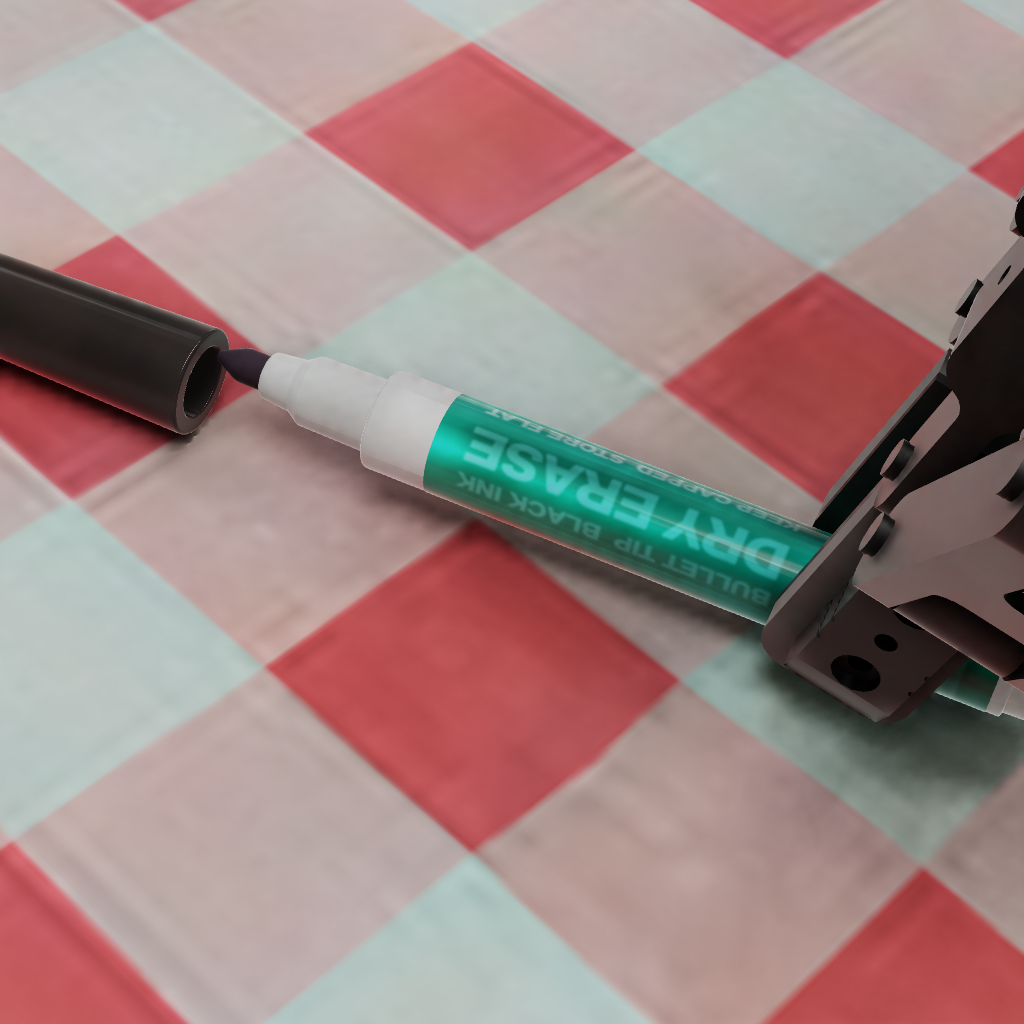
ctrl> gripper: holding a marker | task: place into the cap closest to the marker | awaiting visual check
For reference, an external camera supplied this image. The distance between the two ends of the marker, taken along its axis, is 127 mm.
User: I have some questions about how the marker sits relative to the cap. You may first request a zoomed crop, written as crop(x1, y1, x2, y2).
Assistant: crop(150, 240, 380, 470)
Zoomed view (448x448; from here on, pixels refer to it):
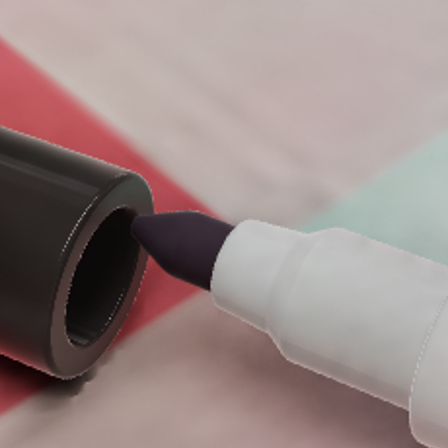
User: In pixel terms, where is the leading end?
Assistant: (133, 224)
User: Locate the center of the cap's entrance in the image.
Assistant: (102, 277)
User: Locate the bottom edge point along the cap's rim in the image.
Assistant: (76, 346)
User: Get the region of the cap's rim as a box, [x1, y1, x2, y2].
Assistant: [66, 208, 138, 346]
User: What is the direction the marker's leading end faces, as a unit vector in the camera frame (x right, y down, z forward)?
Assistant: [-0.91, -0.36, 0.21]
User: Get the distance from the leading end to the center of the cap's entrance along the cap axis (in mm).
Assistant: 1.9 mm
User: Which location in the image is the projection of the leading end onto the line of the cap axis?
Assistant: (125, 286)
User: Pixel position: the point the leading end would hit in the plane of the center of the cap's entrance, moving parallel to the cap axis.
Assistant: (111, 215)
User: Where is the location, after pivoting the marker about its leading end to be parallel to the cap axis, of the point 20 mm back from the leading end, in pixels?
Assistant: (374, 316)
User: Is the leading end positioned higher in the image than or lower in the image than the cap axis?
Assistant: Higher
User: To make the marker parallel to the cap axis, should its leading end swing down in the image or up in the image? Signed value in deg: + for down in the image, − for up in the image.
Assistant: 0
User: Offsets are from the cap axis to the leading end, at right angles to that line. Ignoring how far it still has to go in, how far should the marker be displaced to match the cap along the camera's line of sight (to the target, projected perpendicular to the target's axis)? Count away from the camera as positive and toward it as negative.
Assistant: +2.9 mm
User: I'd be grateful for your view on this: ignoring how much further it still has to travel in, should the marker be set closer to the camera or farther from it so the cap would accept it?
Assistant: farther
